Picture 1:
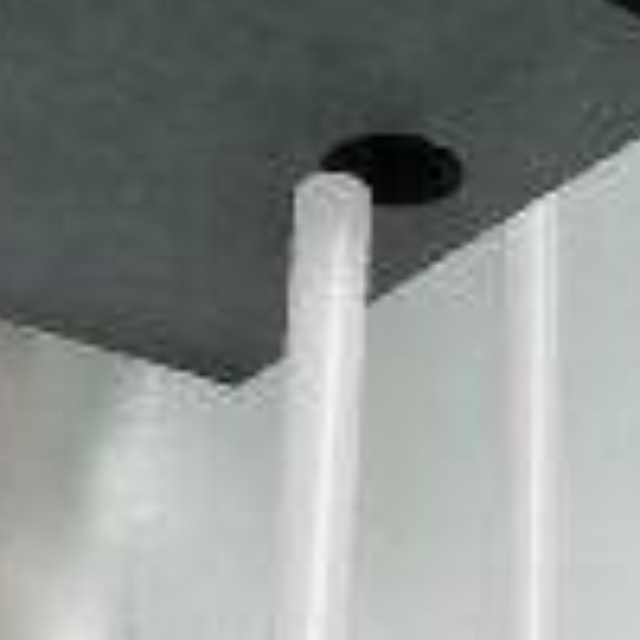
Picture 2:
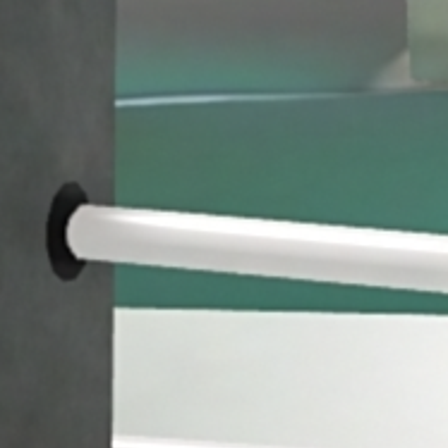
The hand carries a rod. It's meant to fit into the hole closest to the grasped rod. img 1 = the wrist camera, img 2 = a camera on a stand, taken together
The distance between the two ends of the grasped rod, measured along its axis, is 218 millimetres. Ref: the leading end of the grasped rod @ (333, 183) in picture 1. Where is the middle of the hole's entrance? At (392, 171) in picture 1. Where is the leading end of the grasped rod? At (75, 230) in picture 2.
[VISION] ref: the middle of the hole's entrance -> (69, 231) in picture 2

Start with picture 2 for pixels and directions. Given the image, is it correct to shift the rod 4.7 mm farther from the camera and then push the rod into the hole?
Not yet. Swing the rod's rear end 2.7° up in the image and 2.2° closer to the camera, pivoting on its leading end. Then make that move, and push it straight in.
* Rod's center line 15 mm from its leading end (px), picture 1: (320, 410)
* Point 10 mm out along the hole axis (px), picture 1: (386, 310)
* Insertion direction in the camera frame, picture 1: [0.08, -0.96, 0.26]
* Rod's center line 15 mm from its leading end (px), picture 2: (238, 245)
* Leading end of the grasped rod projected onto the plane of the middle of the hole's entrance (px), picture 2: (45, 229)
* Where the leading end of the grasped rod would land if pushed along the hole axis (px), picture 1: (336, 144)
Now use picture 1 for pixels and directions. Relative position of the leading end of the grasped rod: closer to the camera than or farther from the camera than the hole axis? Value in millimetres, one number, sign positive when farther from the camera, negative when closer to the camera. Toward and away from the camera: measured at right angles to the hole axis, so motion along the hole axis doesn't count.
-2.9
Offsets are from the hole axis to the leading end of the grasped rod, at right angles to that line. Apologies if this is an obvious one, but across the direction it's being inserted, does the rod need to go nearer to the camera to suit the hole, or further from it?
further
